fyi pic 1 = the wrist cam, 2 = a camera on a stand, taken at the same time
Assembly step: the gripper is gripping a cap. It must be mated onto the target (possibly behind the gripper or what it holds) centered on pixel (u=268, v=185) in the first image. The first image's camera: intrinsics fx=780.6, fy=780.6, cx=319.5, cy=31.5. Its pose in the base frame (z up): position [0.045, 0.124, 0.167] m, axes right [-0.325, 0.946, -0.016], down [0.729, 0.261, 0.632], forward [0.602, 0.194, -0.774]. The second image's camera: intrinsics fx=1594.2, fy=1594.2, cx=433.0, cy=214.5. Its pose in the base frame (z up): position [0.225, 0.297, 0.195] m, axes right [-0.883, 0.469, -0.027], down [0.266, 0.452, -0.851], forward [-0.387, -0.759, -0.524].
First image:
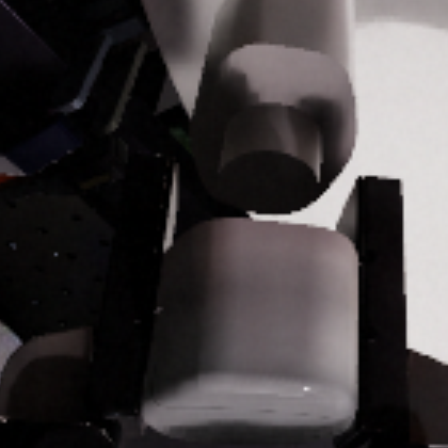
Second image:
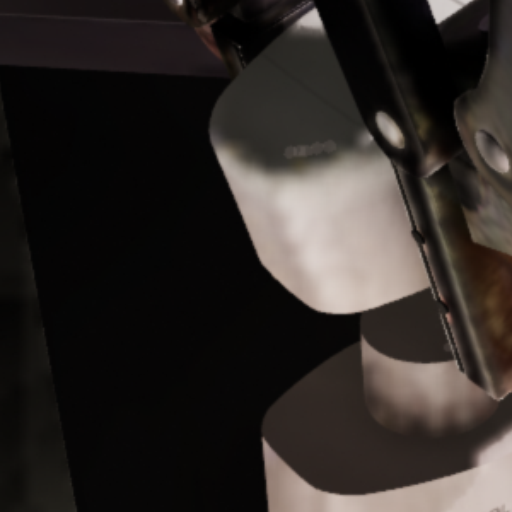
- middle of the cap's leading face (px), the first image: (258, 273)
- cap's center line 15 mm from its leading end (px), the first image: (250, 376)
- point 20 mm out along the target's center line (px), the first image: (260, 285)
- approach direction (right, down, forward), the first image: [0.02, -0.63, 0.77]
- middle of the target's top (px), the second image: (430, 320)
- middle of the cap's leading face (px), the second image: (434, 184)
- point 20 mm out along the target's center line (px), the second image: (425, 184)
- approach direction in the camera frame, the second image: [0.03, 0.85, 0.52]
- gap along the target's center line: 19.0 mm
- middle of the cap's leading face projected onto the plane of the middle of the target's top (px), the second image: (438, 313)
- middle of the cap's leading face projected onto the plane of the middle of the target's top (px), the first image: (266, 178)

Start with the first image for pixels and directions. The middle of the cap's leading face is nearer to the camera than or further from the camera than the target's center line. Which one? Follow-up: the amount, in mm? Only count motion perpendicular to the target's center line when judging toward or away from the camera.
nearer, 1.8 mm

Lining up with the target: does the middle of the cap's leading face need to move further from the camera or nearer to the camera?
further

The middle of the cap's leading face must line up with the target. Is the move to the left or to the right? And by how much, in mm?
right, 0.5 mm

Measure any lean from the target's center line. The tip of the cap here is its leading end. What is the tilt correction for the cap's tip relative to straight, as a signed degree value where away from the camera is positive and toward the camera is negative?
+15°

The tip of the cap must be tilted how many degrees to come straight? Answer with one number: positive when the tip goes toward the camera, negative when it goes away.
-15°

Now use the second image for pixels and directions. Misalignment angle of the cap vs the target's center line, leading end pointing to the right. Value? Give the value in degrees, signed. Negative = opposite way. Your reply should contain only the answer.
11

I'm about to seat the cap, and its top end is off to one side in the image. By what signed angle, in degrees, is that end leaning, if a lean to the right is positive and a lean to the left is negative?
-11°
